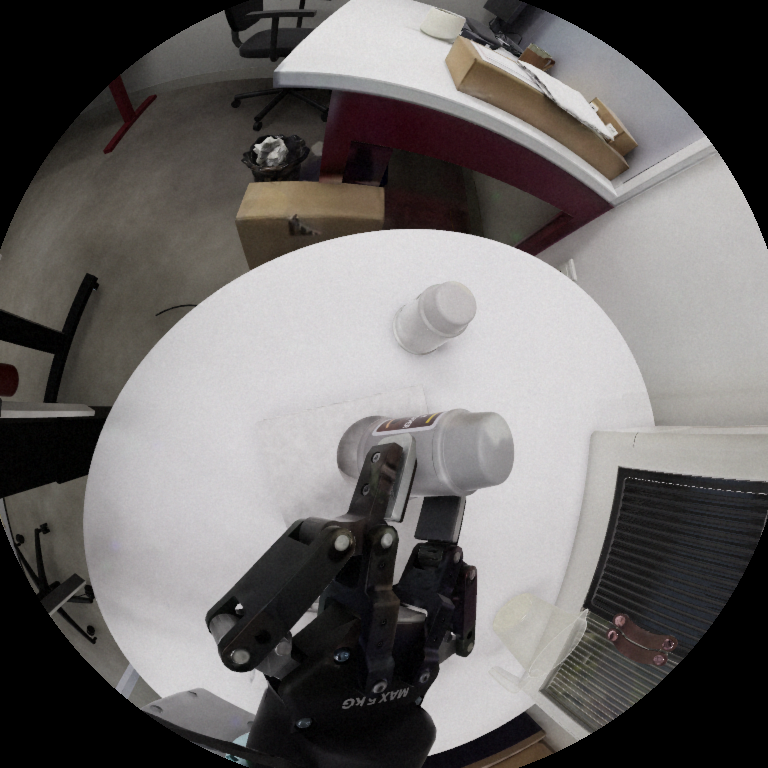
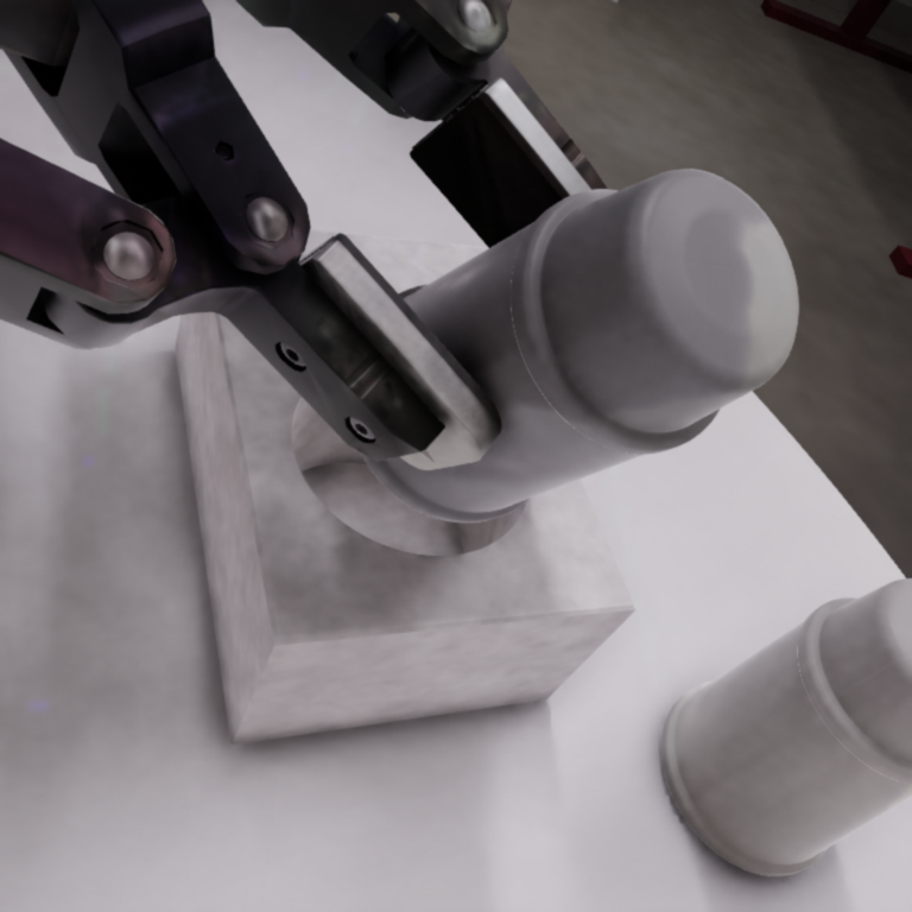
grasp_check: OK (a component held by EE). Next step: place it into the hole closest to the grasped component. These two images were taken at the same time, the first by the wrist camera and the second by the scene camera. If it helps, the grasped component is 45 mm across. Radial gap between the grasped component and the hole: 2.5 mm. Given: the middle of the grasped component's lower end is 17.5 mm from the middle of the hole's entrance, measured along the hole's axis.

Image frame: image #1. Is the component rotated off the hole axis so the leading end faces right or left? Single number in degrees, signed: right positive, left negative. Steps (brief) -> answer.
Leading end at x=389, y=458
50 mm back along its center line: x=464, y=454
If it were straight, that would be at x=425, y=480
The difference has a component of 45.3 px right
At about 2.19 px/mm, that's 45.3 / 2.19 = 20.7 mm
Its back end leans asin(20.7 / 50) = 24° that way, so its leading end points left
Answer: -24
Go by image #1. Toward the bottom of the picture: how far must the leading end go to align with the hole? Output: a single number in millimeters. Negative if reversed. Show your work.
Leading end at x=389, y=458, hole at x=377, y=456
Gap along the axis ≈ 17.5 mm
Pushed straight in, it lands at x=381, y=453
Its miss has a component of 2.9 px toward the top of the picture
Scale that way ≈ 1.6 px/mm
Offset = 2.9 / 1.6 = 1.8 mm
Answer: 1.8
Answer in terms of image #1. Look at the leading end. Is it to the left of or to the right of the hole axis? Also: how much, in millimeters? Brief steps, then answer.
Leading end at x=389, y=458, hole at x=377, y=456
Gap along the axis ≈ 17.5 mm
Pushed straight in, it lands at x=381, y=453
Its miss has a component of 4.0 px right
Scale that way ≈ 1.59 px/mm
Offset = 4.0 / 1.59 = 2.5 mm
Answer: right, 2.5 mm
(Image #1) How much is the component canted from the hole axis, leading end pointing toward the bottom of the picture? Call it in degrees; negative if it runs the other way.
9
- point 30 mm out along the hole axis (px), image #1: x=391, y=466
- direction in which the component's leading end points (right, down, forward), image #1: [-0.63, 0.22, 0.74]
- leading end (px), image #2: x=453, y=404
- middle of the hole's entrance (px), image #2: x=415, y=449
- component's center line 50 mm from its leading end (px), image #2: x=625, y=317
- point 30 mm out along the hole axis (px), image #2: x=467, y=346
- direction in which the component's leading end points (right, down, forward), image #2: [-0.48, 0.19, 0.86]
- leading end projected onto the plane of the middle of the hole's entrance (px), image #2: x=424, y=461
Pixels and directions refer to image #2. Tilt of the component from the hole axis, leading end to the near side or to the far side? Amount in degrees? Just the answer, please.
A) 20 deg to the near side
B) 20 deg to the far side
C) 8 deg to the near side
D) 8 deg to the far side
B
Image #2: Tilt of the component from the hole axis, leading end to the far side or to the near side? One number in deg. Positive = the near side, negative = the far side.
-20
